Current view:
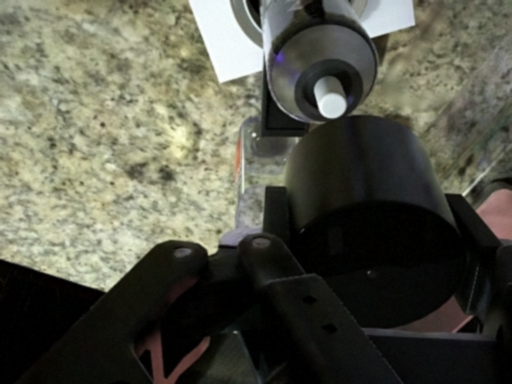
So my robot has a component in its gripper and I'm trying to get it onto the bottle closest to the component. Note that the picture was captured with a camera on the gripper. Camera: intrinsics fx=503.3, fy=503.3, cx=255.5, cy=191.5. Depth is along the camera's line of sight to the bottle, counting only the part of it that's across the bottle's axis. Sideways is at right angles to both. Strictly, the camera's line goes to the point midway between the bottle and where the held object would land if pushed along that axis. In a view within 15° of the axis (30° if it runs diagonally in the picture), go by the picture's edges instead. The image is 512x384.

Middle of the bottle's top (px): [333, 106]
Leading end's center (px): [355, 179]
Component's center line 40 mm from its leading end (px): [369, 257]
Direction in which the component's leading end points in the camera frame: [0.06, -0.59, 0.80]
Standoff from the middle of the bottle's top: 41 mm
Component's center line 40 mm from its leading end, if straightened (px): [380, 258]
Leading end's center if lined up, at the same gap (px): [350, 161]
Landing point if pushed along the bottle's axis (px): [337, 122]

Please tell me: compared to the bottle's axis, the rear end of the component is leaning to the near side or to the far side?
Near side

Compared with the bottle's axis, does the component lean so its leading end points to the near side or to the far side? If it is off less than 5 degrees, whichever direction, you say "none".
none

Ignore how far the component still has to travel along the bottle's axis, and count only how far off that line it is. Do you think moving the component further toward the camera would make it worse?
No

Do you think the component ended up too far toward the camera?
No

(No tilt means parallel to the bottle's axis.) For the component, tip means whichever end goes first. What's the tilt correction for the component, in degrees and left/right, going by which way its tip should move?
4° left

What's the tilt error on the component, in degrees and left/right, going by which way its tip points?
4° right
